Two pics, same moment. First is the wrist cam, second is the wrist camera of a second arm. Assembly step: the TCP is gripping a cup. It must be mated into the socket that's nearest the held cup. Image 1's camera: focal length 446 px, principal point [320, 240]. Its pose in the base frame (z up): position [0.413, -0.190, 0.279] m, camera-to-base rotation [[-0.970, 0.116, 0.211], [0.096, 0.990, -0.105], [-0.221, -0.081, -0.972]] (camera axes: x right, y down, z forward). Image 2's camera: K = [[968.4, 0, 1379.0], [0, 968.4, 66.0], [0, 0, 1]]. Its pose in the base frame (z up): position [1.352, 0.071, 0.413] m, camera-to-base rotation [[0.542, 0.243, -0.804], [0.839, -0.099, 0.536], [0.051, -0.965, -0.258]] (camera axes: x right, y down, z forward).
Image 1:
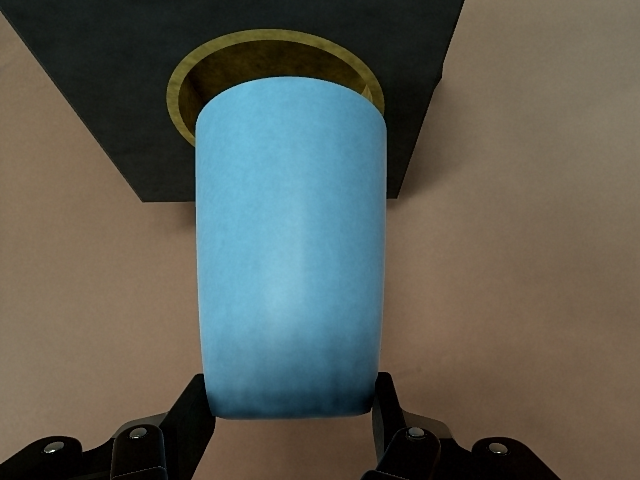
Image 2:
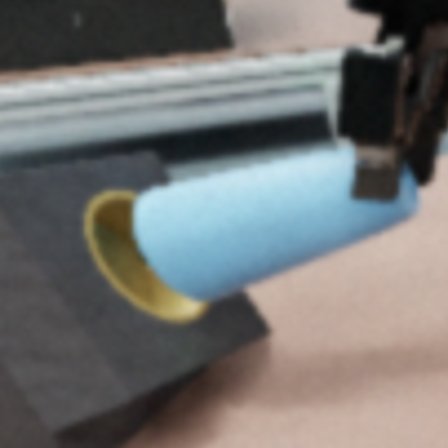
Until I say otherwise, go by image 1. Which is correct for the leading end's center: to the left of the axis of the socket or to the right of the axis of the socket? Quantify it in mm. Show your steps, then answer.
Leading end at [292, 139], socket at [277, 117]
Gap along the axis ≈ 11.5 mm
Pushed straight in, it lands at [292, 117]
Its miss has a component of 14.7 px right
Scale that way ≈ 2.31 px/mm
Offset = 14.7 / 2.31 = 6.4 mm
So: right, 6.4 mm
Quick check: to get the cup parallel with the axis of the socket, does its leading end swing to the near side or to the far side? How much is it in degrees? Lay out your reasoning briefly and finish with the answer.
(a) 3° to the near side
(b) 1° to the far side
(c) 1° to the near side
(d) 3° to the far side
If it were straight, the cup would be seen about 54° from end-on
It's seen about 57° from end-on
Its tail end leans 57 - 54 = 3° to the far side, so its leading end points to the near side
So: d
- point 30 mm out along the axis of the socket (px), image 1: [276, 176]
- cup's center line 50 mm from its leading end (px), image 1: [292, 251]
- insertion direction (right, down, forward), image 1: [-0.02, -0.92, 0.40]
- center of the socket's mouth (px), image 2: [152, 255]
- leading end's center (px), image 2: [183, 245]
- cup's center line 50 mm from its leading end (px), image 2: [286, 214]
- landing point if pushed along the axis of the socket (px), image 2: [158, 254]
